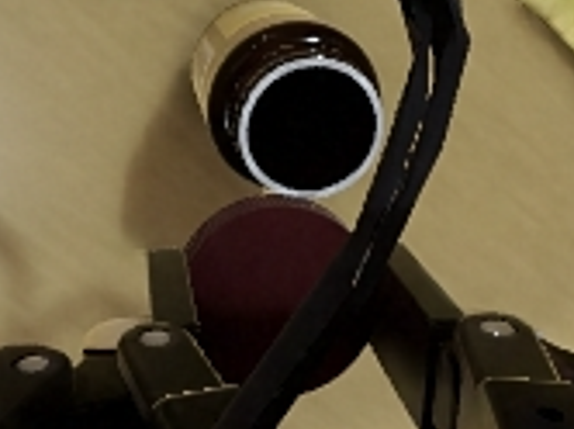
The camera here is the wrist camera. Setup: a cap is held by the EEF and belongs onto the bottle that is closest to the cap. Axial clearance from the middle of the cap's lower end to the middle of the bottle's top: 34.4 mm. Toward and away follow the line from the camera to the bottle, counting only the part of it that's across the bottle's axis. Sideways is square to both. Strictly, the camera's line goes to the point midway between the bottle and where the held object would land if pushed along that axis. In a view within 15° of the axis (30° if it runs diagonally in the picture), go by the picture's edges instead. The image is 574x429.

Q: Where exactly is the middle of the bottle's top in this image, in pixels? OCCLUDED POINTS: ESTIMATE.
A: (311, 130)
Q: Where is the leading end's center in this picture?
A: (270, 288)
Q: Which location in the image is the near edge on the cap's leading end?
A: (224, 206)
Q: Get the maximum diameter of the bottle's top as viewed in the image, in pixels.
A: 149
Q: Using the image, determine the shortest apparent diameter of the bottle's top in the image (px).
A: 137
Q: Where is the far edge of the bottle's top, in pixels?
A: (342, 191)
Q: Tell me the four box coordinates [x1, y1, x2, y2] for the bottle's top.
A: [239, 58, 384, 198]
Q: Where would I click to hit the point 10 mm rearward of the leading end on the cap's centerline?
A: (279, 304)
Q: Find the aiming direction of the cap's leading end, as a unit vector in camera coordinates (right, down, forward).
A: [-0.03, -0.21, 0.98]
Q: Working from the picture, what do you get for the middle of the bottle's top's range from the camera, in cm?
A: 20.1 cm
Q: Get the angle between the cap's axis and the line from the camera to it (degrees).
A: 22
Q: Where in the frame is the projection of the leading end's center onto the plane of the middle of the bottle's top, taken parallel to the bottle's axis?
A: (249, 228)
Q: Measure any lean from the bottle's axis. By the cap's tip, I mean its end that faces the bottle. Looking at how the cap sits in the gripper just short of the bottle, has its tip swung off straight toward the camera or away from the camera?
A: Its tip has swung 6° away from the camera.
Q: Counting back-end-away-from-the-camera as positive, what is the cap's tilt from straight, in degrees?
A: -6 degrees
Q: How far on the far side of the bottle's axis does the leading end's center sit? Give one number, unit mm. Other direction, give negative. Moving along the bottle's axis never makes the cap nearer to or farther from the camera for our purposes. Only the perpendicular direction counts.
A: 15.0
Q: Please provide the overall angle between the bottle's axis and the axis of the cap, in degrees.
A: 7
